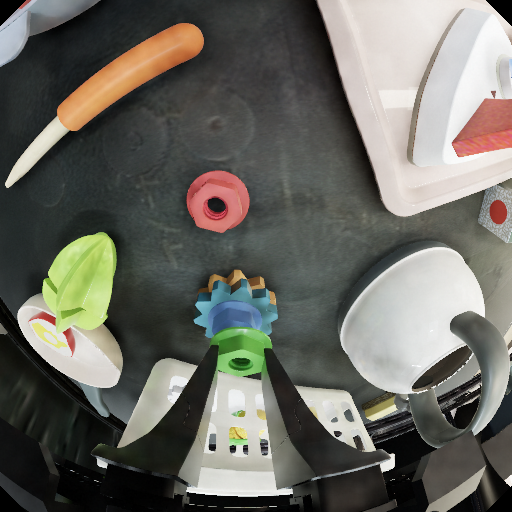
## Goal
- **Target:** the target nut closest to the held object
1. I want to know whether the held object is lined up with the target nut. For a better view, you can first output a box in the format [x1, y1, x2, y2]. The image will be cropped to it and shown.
[190, 270, 290, 370]
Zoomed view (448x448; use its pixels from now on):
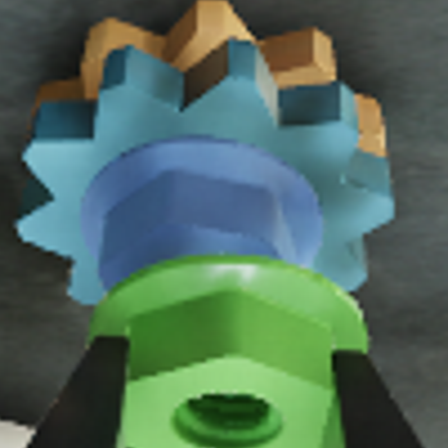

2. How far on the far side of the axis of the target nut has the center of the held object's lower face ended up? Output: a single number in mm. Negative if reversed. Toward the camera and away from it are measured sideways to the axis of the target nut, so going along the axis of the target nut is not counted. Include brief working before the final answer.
Leading end at x=227, y=340, target nut at x=198, y=290
Gap along the axis ≈ 10.4 mm
Pushed straight on, it lands at x=229, y=277
Its miss has a component of 14.3 px to the near side
Scale that way ≈ 4.89 px/mm
Offset = 14.3 / 4.89 = 2.9 mm
Answer: -2.9

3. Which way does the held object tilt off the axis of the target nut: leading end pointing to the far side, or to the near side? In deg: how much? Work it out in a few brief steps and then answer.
Leading end at x=227, y=340
10 mm back along its center line: x=227, y=407
If it were straight, that would be at x=226, y=407
The difference has a component of 0.1 px to the far side
At about 4.63 px/mm, that's 0.1 / 4.63 = 0.0 mm
Its back end leans asin(0.0 / 10) = 0° that way
Answer: 0°

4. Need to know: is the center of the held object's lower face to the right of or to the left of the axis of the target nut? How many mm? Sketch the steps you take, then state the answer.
Leading end at x=227, y=340, target nut at x=198, y=290
Gap along the axis ≈ 10.4 mm
Pushed straight on, it lands at x=229, y=277
Its miss has a component of 30.4 px right
Scale that way ≈ 7.71 px/mm
Offset = 30.4 / 7.71 = 3.9 mm
Answer: Right, 3.9 mm

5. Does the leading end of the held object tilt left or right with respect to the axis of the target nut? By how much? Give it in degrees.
0°

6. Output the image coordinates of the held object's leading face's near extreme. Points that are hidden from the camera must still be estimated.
x=232, y=249

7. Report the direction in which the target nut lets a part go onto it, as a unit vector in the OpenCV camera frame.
[-0.03, -0.52, 0.86]

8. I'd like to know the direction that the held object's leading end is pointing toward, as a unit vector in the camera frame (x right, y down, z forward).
[-0.04, -0.52, 0.85]

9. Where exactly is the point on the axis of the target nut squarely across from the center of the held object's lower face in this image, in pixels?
x=195, y=353
